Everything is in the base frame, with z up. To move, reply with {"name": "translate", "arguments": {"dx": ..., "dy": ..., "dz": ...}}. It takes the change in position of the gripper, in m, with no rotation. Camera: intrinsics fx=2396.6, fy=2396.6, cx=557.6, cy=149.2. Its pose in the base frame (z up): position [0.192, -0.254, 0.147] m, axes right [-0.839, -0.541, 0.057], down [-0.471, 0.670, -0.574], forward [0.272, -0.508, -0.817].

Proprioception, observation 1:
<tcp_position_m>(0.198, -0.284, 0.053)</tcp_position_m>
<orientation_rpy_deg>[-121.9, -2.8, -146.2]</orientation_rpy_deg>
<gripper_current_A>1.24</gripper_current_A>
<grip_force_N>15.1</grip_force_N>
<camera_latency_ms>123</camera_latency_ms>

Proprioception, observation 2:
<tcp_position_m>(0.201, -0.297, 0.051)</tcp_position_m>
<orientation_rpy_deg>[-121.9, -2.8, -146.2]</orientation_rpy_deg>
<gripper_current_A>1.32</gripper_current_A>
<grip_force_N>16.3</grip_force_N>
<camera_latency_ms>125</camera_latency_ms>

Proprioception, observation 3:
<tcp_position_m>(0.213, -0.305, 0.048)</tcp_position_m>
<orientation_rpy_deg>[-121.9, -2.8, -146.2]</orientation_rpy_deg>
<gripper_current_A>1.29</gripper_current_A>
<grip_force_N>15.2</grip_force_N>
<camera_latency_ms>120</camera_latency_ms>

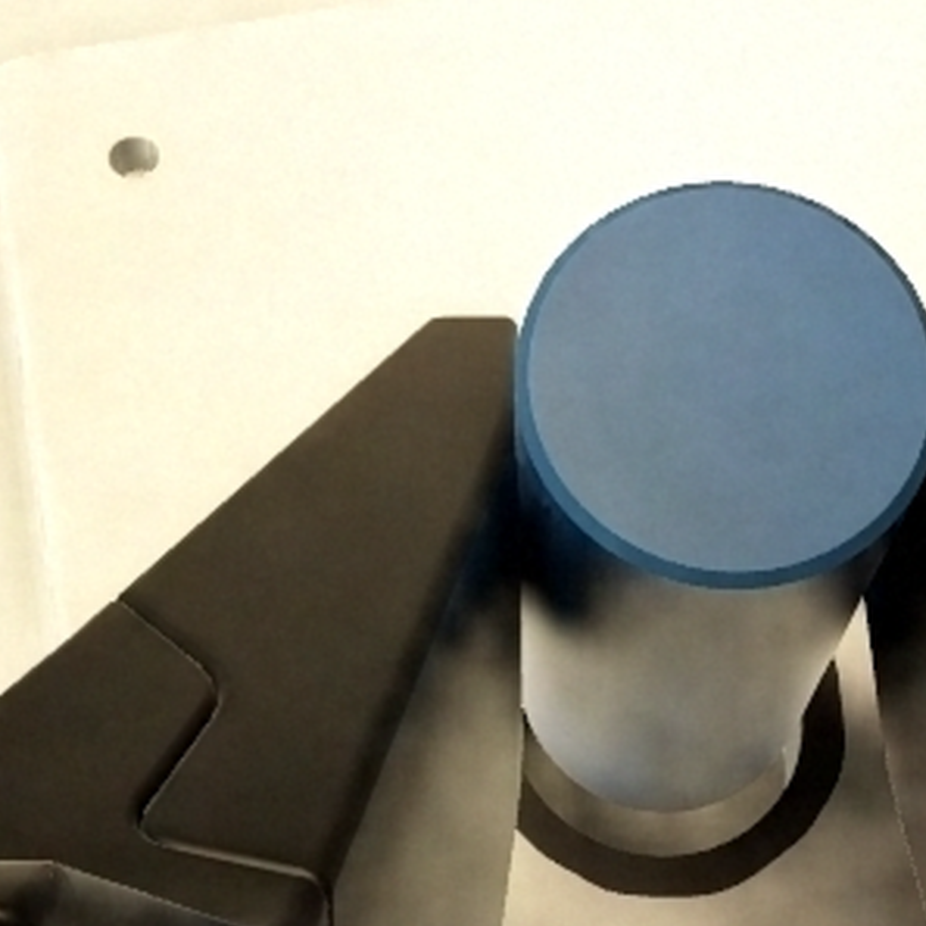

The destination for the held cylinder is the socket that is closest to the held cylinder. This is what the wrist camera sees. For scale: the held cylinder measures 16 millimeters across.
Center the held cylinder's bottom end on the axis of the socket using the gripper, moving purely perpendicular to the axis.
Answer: {"name": "translate", "arguments": {"dx": 0.000, "dy": 0.000, "dz": 0.000}}
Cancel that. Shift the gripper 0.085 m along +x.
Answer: {"name": "translate", "arguments": {"dx": 0.085, "dy": 0.000, "dz": 0.000}}
